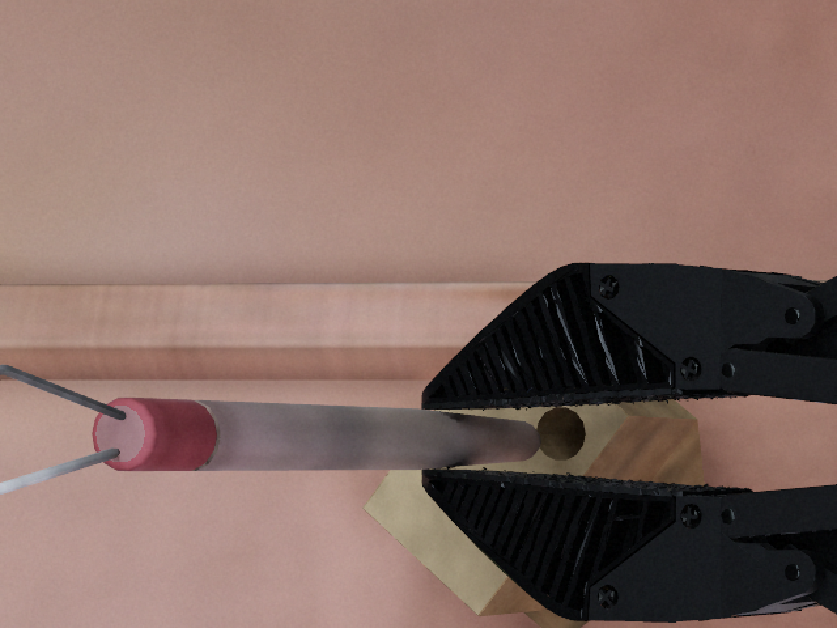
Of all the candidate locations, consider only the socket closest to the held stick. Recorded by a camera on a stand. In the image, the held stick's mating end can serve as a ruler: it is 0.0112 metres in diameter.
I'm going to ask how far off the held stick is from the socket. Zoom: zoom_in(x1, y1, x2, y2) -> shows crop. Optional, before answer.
zoom_in(450, 330, 620, 500)
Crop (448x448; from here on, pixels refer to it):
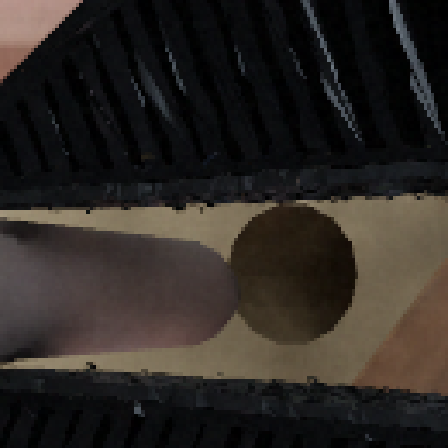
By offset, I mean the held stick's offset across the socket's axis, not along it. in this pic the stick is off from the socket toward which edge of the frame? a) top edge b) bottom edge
b
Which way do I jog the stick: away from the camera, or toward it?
toward
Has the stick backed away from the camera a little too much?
Yes
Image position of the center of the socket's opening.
(291, 274)
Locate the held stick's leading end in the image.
(206, 293)
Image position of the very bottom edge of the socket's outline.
(289, 345)
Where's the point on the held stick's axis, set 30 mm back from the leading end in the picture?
(55, 290)
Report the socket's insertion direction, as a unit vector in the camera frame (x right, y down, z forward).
[0.44, 0.05, 0.90]
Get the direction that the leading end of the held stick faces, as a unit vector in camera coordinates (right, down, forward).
[0.43, 0.05, 0.90]
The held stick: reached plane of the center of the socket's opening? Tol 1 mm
No
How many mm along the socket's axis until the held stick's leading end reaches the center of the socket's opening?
13.7 mm
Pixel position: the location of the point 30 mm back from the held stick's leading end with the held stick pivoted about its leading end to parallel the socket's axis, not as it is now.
(53, 288)
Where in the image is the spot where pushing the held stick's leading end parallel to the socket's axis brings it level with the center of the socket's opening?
(271, 295)
